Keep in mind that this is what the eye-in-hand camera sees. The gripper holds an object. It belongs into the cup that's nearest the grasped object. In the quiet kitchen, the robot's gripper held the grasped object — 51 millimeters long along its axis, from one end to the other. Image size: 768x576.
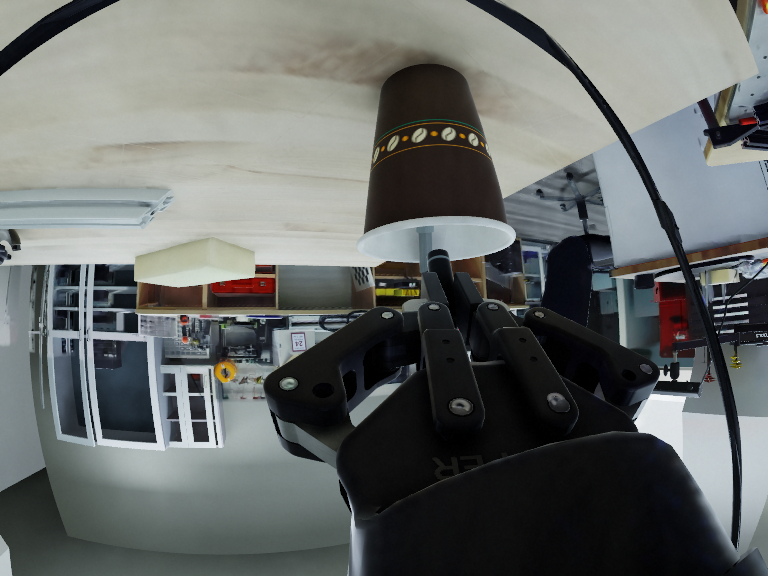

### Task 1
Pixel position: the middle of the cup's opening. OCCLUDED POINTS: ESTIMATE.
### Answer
[436, 247]
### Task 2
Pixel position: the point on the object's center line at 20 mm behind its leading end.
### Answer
[442, 285]
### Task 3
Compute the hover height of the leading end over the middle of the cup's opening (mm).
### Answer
3.8 mm
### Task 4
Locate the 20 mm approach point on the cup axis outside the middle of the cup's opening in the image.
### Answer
[439, 282]
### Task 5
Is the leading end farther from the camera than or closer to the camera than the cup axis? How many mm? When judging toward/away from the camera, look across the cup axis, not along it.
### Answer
Unclear from this view: somewhere between 4.0 mm closer and 7.0 mm farther. I'd look again from closer, or from another side.
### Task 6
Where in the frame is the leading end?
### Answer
[437, 255]
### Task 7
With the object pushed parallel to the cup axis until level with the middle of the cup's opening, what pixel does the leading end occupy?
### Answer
[437, 248]
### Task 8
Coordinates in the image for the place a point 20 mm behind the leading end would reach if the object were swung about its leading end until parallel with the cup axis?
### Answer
[439, 290]
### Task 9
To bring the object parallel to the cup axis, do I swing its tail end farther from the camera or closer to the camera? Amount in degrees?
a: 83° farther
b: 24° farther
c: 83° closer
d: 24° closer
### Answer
b
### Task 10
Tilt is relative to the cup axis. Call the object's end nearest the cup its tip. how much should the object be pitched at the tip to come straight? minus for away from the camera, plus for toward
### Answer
+24°
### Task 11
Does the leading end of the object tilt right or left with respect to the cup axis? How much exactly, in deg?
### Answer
Left, 4°
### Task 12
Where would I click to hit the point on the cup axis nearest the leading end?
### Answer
[437, 253]
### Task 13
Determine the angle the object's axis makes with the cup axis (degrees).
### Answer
24°
